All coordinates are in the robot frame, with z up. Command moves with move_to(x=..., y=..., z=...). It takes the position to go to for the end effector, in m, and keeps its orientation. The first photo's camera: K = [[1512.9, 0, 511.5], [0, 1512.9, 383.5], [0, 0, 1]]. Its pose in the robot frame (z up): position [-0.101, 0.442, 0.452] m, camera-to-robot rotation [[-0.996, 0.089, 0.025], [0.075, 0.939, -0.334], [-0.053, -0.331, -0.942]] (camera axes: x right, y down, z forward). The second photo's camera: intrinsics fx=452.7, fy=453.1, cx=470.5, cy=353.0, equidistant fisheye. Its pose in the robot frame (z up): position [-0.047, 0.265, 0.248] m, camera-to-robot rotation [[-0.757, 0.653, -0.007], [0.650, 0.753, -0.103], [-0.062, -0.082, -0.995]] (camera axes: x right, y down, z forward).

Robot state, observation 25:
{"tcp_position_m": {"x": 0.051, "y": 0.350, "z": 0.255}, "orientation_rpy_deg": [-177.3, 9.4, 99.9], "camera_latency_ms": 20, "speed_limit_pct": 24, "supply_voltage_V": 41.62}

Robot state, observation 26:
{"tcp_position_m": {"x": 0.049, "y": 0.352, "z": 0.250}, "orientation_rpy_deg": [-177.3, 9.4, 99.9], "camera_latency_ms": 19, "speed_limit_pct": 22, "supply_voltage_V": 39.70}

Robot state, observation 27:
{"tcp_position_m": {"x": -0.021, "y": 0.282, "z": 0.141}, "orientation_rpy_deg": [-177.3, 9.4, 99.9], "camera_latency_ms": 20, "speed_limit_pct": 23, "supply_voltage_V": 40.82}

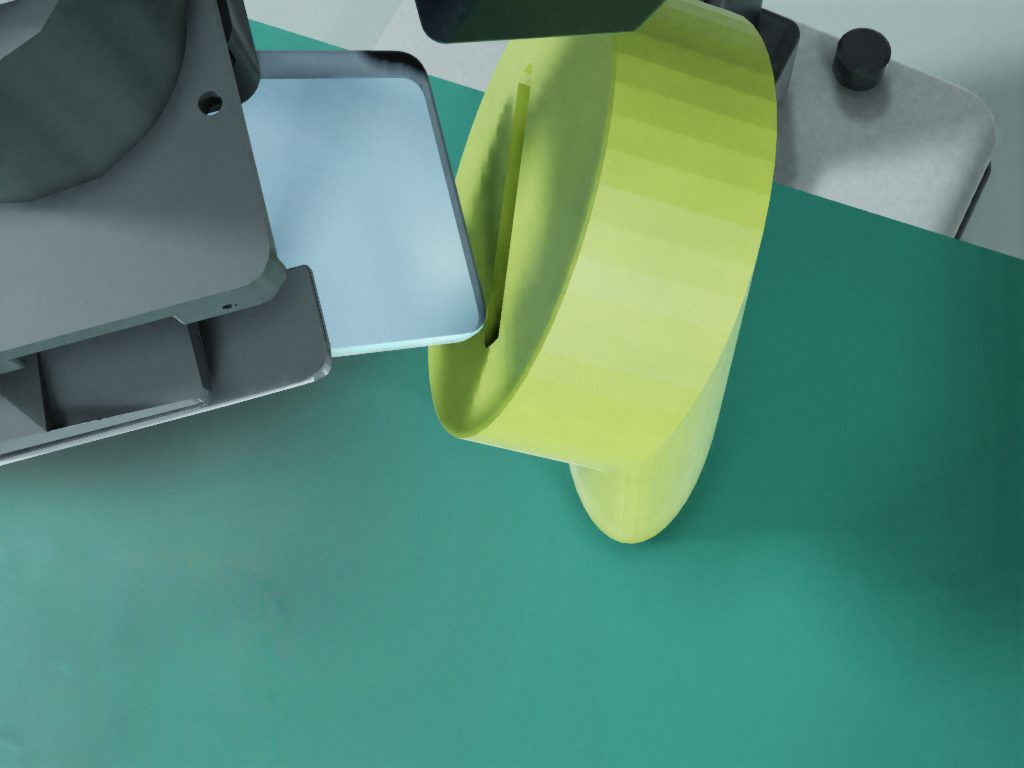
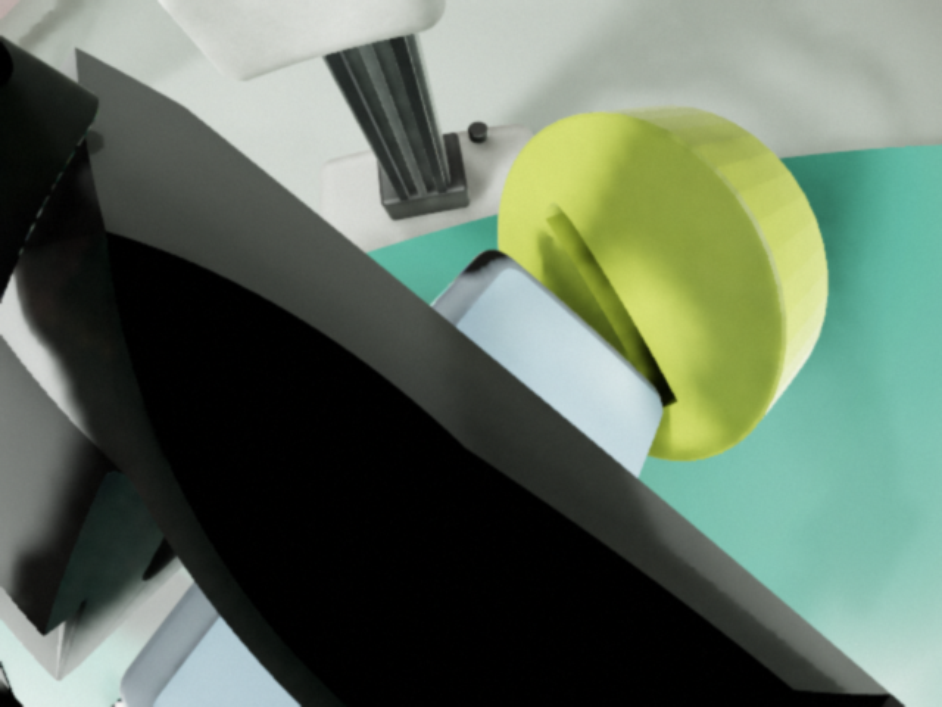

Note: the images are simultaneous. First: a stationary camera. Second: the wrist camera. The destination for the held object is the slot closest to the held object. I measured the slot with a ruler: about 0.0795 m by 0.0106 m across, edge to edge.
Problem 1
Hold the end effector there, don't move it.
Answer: move_to(x=-0.021, y=0.282, z=0.141)
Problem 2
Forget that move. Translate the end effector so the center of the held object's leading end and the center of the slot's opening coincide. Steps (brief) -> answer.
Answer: Now at {"x": -0.021, "y": 0.282, "z": 0.141}
Move by {"x": -0.014, "y": 0.001, "z": -0.005}
x: -0.021 - 0.014 = -0.035
y: 0.282 + 0.001 = 0.283
z: 0.141 - 0.005 = 0.136
Answer: move_to(x=-0.035, y=0.283, z=0.136)
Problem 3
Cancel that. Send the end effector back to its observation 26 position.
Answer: move_to(x=0.049, y=0.352, z=0.250)
